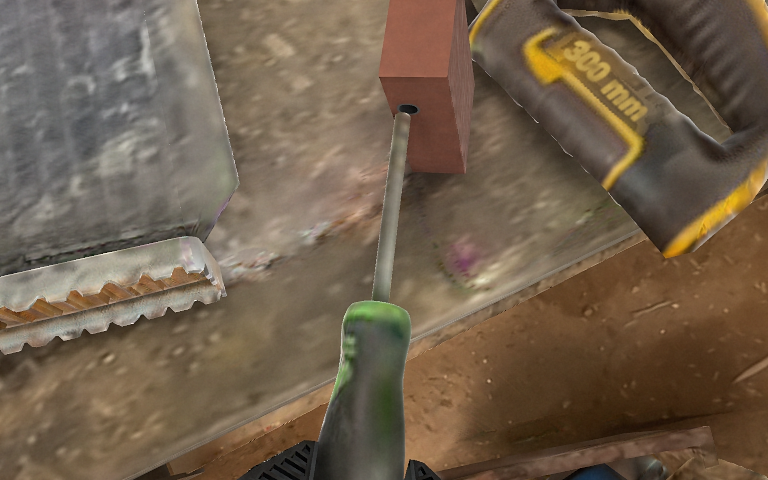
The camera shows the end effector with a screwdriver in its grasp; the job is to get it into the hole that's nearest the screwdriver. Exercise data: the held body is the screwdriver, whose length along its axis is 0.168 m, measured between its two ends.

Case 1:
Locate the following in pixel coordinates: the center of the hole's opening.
(408, 109)

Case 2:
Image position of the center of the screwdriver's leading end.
(403, 115)

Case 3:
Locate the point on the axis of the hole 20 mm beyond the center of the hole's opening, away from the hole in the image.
(401, 160)

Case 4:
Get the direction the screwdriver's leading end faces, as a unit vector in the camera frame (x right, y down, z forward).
[0.14, -0.94, 0.32]

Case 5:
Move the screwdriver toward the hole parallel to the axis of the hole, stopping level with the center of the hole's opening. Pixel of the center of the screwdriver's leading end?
(404, 108)

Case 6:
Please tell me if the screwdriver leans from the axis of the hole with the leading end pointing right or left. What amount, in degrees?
right, 0.7 degrees

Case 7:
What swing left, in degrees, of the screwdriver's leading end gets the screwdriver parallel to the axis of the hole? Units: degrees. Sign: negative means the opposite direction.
+0.7

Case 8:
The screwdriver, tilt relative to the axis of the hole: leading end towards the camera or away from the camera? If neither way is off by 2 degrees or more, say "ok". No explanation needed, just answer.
ok
